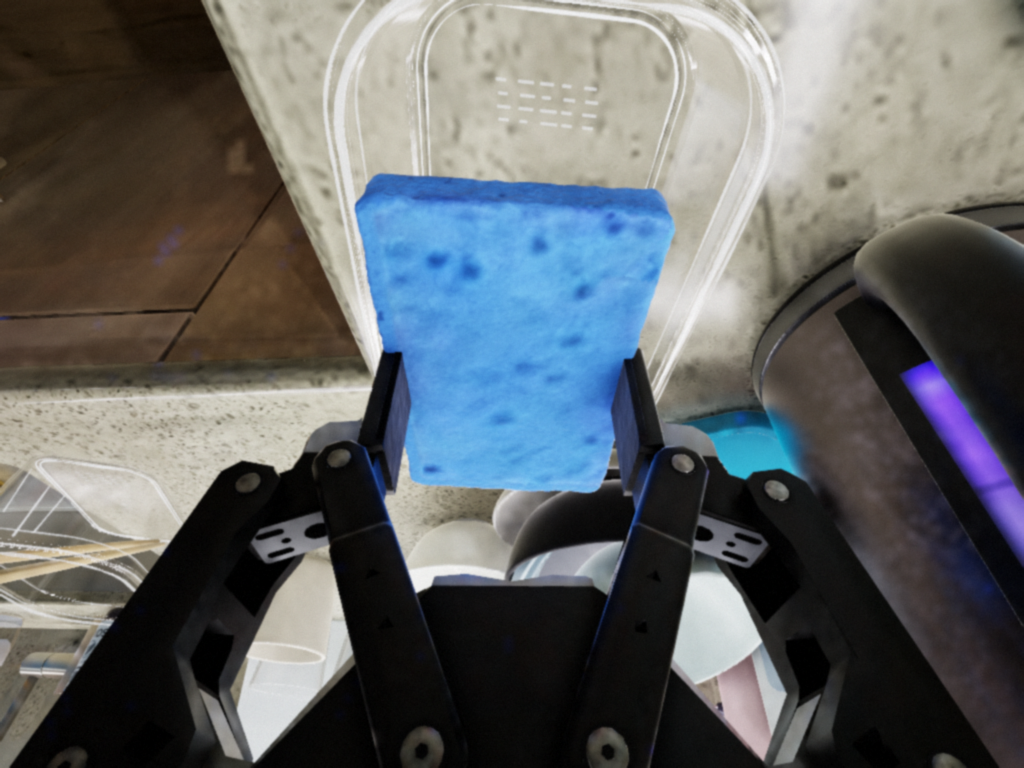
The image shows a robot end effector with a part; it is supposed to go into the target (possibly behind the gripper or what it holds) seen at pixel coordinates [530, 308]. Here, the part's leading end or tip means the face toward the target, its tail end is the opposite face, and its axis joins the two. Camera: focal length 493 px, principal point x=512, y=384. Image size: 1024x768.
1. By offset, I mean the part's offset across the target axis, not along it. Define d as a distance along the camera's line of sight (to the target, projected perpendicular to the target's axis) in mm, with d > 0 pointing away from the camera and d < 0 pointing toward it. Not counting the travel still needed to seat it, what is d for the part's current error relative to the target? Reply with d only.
-8
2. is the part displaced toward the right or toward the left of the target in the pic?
toward the left
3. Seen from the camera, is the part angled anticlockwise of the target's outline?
Yes
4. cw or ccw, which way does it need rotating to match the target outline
cw
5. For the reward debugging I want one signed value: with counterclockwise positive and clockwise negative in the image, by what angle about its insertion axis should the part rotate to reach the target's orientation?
-3°
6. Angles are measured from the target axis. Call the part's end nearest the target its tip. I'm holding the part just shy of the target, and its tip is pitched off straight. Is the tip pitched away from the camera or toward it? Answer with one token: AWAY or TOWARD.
AWAY
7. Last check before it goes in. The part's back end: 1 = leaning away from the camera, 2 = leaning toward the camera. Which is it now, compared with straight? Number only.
2
